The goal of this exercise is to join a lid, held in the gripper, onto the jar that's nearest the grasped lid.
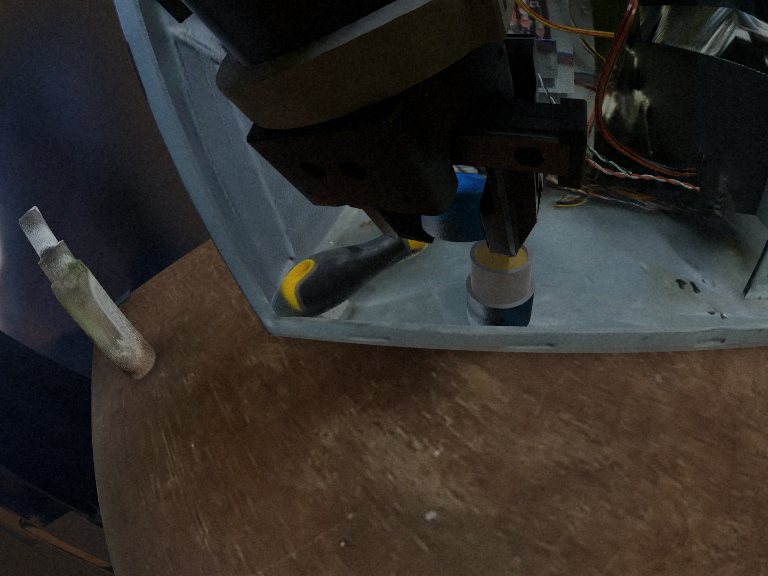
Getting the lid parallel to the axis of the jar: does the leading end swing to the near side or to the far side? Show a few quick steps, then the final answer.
If it were straight, the lid would be seen about 58° from end-on
It's seen about 66° from end-on
Its rear end leans 66 - 58 = 8° to the far side, so its leading end points to the near side
So: far side
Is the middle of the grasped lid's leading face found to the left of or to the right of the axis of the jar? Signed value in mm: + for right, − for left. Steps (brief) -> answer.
Leading end at (461, 225), jar at (501, 252)
Gap along the axis ≈ 10.9 mm
Pushed straight on, it lands at (463, 246)
Its miss has a component of 38.0 px left
Scale that way ≈ 2.32 px/mm
Offset = 38.0 / 2.32 = 16.4 mm
So: -16.4
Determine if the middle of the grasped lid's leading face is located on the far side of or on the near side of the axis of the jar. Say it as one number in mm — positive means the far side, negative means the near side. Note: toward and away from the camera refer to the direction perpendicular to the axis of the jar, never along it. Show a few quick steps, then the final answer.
Leading end at (461, 225), jar at (501, 252)
Gap along the axis ≈ 10.9 mm
Pushed straight on, it lands at (463, 246)
Its miss has a component of 7.1 px to the far side
Scale that way ≈ 1.39 px/mm
Offset = 7.1 / 1.39 = 5.1 mm
So: +5.1
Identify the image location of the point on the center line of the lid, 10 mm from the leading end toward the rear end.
(461, 202)
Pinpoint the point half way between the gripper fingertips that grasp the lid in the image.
(467, 244)
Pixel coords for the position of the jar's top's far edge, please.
(499, 234)
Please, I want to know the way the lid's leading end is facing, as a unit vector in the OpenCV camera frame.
[0.11, 0.83, 0.55]
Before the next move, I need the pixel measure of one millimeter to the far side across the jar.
1.4
